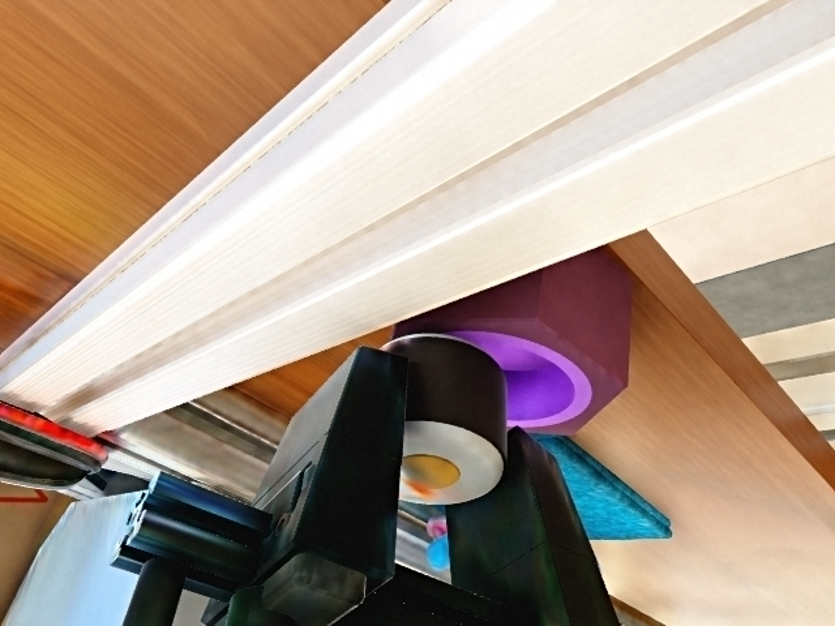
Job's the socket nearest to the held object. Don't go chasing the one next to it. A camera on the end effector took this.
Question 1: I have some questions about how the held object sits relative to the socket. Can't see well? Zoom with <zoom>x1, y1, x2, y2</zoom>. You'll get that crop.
<zoom>230, 166, 690, 626</zoom>
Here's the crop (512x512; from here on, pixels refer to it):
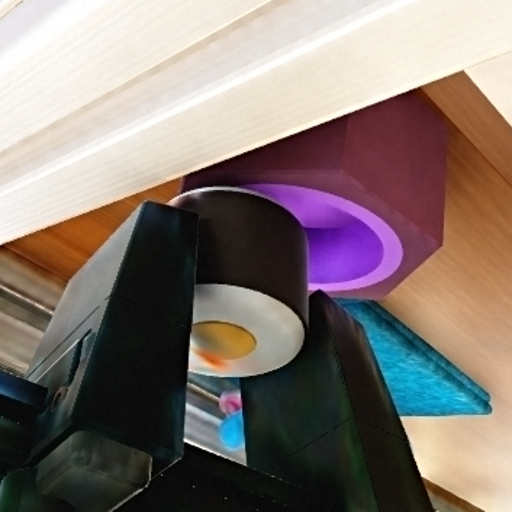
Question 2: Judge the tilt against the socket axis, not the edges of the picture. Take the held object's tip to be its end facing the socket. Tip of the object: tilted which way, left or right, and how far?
7° to the left
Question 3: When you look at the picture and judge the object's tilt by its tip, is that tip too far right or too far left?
The tip is too far left.
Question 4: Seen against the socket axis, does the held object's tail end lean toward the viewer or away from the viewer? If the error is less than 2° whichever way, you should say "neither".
toward
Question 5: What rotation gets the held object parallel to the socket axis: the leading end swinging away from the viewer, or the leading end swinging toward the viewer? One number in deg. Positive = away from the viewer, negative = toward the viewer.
-10
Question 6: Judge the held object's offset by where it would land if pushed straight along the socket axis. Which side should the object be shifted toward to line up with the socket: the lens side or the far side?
the far side
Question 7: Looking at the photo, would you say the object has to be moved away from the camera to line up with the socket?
Yes
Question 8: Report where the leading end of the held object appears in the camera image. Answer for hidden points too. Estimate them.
(228, 232)
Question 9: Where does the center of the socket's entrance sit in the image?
(292, 243)
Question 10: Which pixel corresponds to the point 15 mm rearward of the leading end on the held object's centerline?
(222, 295)
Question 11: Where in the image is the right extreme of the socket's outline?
(381, 262)
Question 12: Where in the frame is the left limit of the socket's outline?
(206, 224)
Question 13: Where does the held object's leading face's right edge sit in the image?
(303, 241)
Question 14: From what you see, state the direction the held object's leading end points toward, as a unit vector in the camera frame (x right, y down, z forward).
[0.10, -0.73, 0.68]
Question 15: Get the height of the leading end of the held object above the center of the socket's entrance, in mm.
4.1
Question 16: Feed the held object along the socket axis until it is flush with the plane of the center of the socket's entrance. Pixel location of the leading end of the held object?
(232, 215)
